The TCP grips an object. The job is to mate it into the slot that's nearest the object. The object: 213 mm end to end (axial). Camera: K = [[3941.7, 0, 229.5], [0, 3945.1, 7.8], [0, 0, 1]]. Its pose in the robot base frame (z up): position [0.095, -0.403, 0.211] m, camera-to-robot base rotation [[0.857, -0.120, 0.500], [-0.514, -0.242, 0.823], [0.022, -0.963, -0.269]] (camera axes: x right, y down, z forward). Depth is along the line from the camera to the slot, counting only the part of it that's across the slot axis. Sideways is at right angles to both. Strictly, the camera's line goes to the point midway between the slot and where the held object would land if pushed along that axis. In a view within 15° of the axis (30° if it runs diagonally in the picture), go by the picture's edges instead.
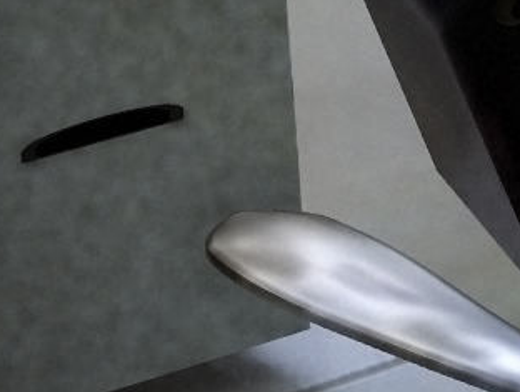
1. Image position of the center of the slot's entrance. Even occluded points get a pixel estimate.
(102, 128)
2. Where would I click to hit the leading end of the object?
(236, 217)
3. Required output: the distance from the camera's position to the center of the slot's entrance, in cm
55.8 cm
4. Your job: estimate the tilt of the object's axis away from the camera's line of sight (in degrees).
37 degrees
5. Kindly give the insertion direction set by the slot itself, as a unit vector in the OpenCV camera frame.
[-0.51, -0.24, 0.82]
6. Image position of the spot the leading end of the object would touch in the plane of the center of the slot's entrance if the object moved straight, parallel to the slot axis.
(118, 151)
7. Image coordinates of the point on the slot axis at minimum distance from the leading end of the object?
(220, 193)
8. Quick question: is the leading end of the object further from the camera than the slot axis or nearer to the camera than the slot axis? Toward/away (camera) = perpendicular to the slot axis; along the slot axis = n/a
Further
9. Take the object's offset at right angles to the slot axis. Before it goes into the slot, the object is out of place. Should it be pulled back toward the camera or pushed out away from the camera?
Pulled back
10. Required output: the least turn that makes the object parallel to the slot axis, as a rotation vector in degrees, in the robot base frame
[-1, 0, 0]
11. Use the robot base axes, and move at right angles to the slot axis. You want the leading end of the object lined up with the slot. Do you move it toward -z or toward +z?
+z
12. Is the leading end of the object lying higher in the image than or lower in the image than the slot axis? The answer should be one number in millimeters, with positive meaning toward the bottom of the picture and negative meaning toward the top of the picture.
1.8
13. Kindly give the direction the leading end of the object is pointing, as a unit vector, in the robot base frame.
[-0.01, 1.00, 0.02]
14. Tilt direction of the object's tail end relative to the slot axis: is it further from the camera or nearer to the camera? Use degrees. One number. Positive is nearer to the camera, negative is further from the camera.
-1
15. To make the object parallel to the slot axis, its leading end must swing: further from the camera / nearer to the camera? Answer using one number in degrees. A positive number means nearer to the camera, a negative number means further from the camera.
-1
